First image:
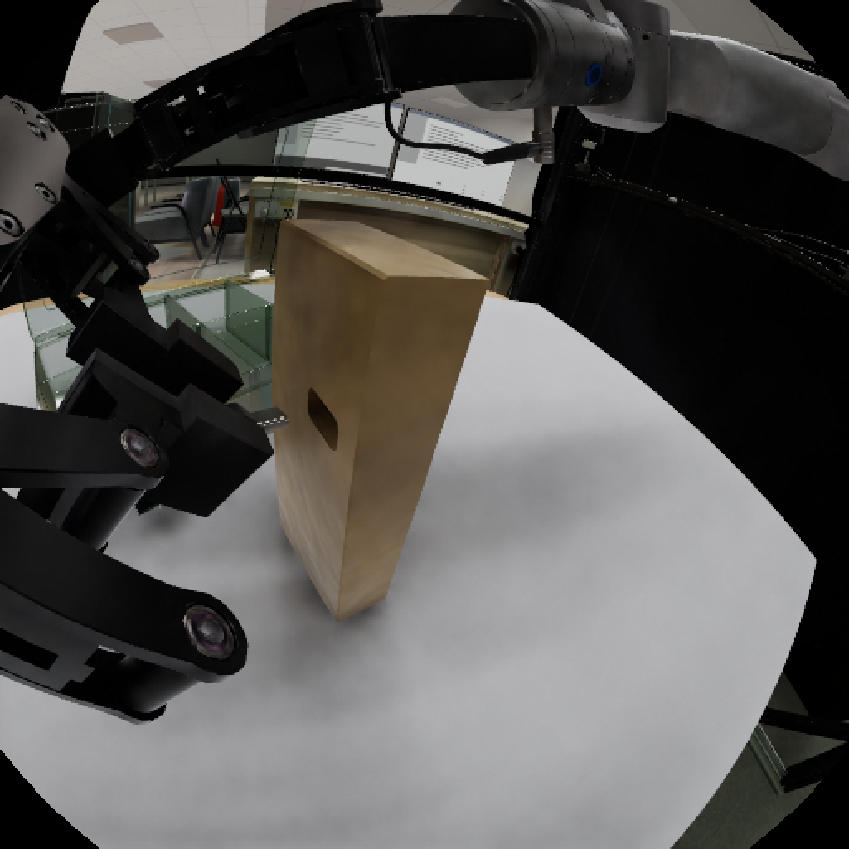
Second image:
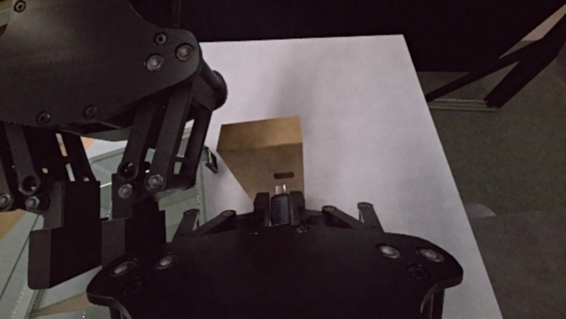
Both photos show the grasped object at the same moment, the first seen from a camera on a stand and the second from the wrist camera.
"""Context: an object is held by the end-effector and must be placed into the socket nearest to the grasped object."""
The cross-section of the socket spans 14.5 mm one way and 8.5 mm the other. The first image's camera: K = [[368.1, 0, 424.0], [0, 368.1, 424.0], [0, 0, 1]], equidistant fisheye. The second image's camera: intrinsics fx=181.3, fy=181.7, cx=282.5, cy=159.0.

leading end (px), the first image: (282, 416)
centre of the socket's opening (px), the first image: (321, 418)
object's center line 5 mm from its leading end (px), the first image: (259, 421)
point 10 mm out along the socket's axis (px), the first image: (276, 429)
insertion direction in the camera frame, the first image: [0.77, -0.23, 0.59]
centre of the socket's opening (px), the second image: (283, 175)
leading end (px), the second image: (280, 185)
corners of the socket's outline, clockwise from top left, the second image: (272, 173), (293, 171), (294, 177), (274, 179)
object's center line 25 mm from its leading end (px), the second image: (281, 223)
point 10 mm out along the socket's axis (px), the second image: (284, 188)
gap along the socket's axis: 7.7 mm
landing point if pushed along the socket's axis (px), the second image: (280, 175)
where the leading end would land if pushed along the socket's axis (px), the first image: (316, 408)
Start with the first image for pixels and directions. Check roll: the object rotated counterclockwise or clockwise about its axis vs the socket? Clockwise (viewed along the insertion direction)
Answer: counterclockwise
